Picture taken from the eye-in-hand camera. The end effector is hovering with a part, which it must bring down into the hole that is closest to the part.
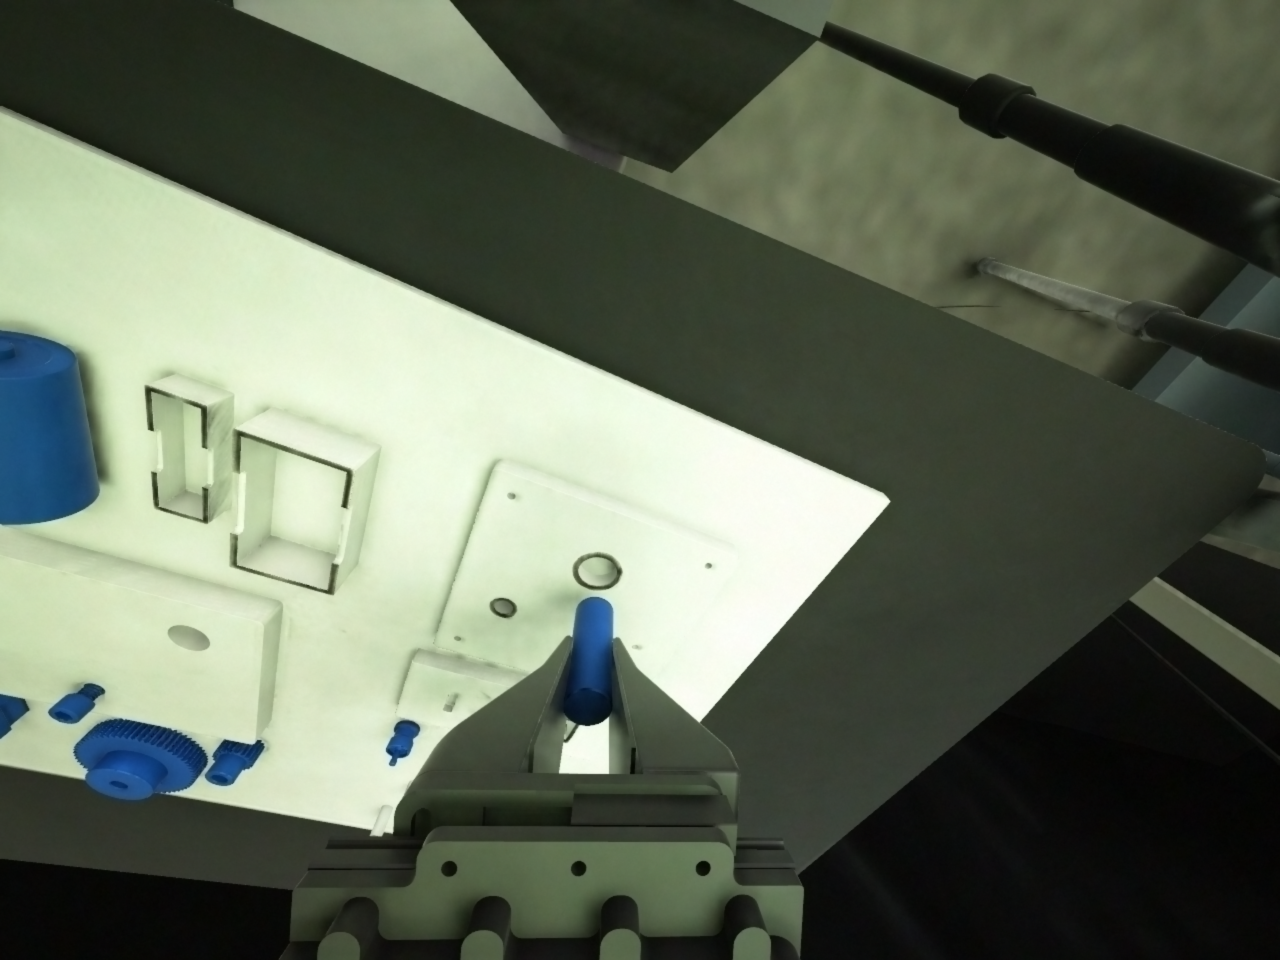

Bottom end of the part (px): (594, 612)
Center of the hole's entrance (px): (597, 572)
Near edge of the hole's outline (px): (598, 557)
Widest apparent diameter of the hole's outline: 39 px
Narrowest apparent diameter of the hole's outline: 29 px
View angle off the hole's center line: 42°
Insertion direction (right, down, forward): [-0.02, -0.50, 0.86]
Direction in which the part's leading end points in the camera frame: [-0.05, -0.35, 0.94]

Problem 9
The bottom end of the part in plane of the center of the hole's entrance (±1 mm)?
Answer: No
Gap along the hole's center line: 19 mm
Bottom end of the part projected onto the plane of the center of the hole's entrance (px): (597, 580)

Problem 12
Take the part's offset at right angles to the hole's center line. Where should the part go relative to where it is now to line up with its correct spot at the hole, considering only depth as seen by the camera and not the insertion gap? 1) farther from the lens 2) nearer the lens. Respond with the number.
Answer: 2

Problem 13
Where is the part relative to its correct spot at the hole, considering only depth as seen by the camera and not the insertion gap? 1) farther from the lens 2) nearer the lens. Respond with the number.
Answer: 1

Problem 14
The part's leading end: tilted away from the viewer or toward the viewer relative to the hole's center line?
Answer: Away
